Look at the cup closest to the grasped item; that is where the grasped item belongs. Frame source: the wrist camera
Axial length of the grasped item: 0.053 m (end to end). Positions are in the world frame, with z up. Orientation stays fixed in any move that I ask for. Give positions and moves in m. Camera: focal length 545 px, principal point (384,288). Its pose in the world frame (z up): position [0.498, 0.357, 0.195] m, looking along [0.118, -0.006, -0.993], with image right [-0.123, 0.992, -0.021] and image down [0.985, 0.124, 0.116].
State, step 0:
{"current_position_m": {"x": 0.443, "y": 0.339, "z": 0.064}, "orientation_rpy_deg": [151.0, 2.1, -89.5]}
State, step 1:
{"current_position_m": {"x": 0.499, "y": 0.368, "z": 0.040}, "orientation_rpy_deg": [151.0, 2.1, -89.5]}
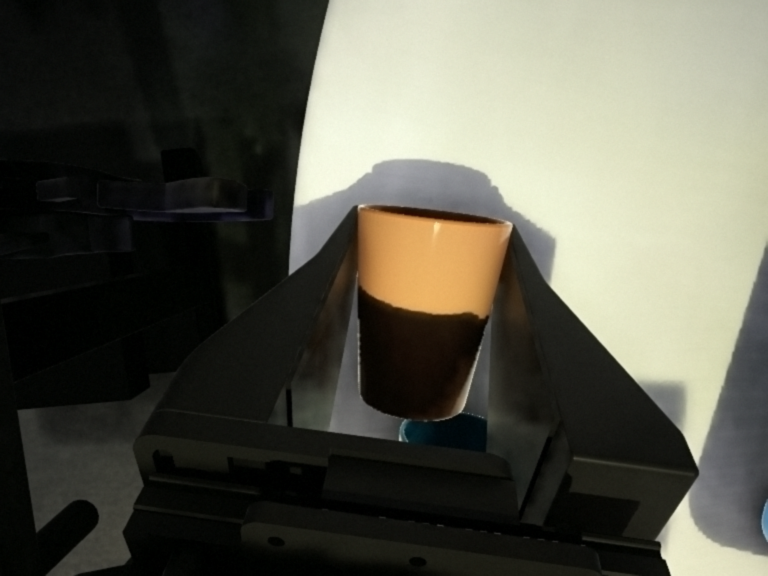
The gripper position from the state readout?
{"x": 0.499, "y": 0.368, "z": 0.040}
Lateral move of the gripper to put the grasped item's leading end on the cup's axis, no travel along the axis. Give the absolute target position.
{"x": 0.497, "y": 0.388, "z": 0.018}
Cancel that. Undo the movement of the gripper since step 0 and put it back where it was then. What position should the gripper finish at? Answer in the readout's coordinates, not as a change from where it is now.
{"x": 0.443, "y": 0.339, "z": 0.064}
